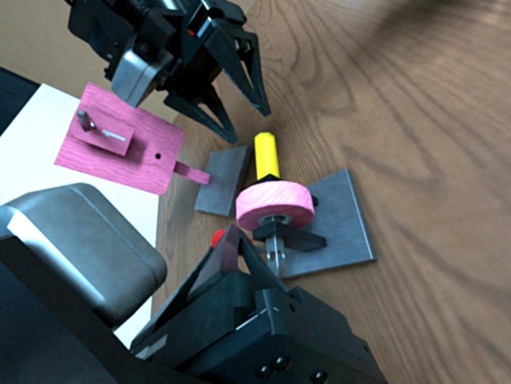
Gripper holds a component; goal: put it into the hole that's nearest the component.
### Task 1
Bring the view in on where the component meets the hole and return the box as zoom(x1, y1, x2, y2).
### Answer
zoom(220, 210, 320, 310)
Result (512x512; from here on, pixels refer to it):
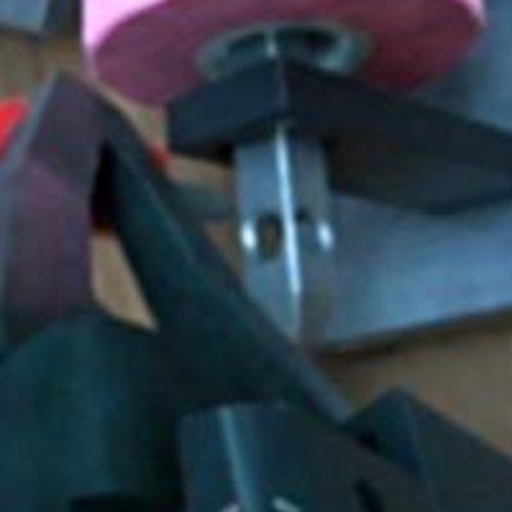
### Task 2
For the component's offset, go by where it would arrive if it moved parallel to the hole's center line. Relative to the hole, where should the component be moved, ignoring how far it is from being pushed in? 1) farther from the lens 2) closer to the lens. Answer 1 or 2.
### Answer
2
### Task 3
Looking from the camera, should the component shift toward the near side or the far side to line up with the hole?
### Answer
Near side
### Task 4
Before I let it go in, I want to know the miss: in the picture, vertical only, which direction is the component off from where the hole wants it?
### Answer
Up
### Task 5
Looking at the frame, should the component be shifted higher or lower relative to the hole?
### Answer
Lower
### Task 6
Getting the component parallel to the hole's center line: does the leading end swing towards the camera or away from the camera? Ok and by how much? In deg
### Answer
Towards, 10°
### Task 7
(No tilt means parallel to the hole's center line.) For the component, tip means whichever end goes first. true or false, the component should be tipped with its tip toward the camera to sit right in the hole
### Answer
true
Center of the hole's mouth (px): (264, 234)
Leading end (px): (232, 211)
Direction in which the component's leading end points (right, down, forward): [0.59, 0.32, 0.74]
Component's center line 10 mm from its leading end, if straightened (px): (190, 202)
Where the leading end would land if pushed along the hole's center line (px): (242, 213)
